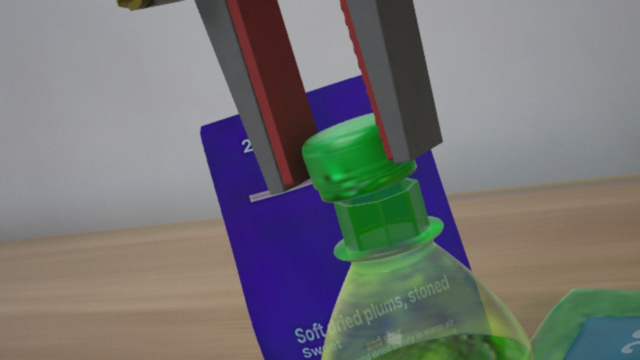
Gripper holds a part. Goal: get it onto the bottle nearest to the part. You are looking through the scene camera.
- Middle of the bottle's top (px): (375, 191)
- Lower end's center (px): (369, 183)
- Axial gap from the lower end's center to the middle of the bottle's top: 3.5 mm
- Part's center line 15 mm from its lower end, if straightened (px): (355, 132)
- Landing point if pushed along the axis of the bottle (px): (372, 195)
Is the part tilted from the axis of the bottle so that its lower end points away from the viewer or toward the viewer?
Toward
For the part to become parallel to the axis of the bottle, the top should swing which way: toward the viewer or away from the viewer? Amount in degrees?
Toward, 2.0°
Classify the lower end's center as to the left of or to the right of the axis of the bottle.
Left
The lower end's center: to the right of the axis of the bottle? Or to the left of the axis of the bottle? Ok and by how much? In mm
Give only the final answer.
Left, 1.1 mm
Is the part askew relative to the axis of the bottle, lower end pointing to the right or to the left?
Right
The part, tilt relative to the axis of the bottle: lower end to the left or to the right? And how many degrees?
Right, 4.0°
